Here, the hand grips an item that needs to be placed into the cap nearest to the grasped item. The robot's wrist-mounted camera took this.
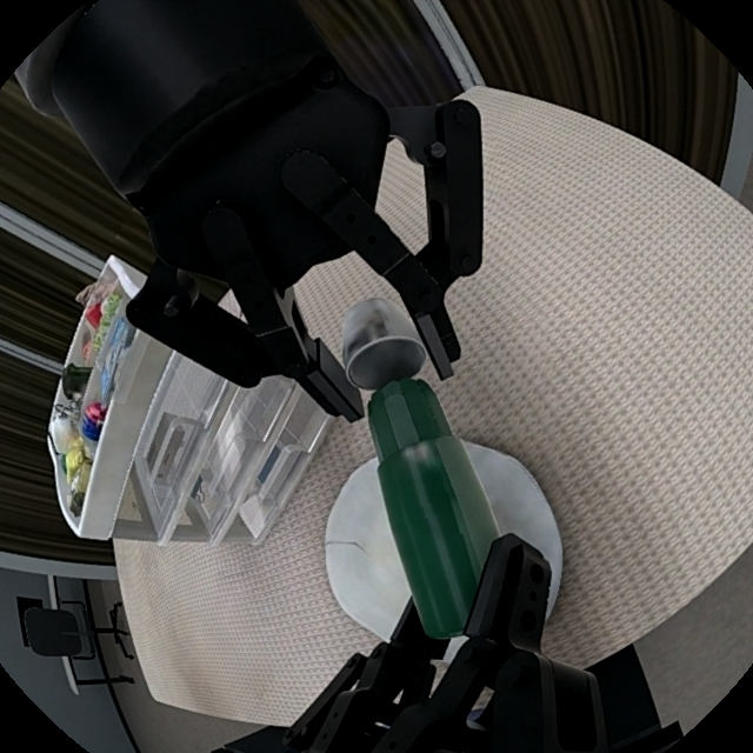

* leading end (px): (399, 397)
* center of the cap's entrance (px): (387, 366)
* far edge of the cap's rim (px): (394, 386)
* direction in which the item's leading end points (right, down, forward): [-0.25, -0.77, 0.58]
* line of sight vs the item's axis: 59°
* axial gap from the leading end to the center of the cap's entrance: 12.9 mm
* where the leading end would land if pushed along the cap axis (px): (391, 375)
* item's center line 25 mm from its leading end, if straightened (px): (415, 445)

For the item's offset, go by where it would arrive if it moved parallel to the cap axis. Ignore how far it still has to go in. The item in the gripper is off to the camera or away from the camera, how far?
Away from the camera, 7.6 mm.

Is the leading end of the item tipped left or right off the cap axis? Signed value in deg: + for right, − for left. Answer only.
0

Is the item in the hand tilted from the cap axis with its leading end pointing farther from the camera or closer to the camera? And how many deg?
1° closer

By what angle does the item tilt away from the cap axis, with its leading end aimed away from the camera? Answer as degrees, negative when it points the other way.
-1

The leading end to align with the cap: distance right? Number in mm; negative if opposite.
-0.4
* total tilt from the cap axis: 1°
